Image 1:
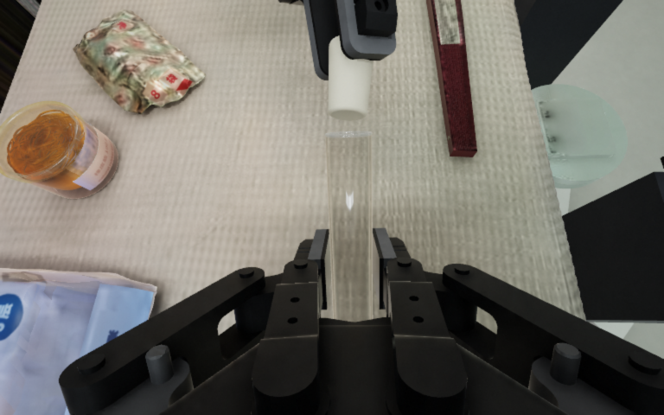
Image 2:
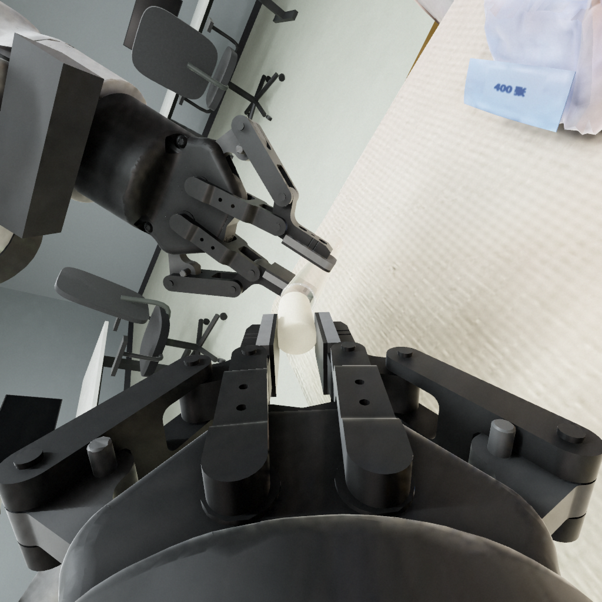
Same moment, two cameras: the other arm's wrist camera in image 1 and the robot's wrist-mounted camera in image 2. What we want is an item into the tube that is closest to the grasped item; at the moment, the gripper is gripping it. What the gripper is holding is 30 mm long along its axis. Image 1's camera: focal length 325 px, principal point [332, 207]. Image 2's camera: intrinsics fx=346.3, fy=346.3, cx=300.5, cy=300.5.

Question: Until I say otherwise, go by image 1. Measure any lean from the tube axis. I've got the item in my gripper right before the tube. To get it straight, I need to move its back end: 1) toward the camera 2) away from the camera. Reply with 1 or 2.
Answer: 1
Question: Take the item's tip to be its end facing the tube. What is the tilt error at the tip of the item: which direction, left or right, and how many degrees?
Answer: Left, 5°
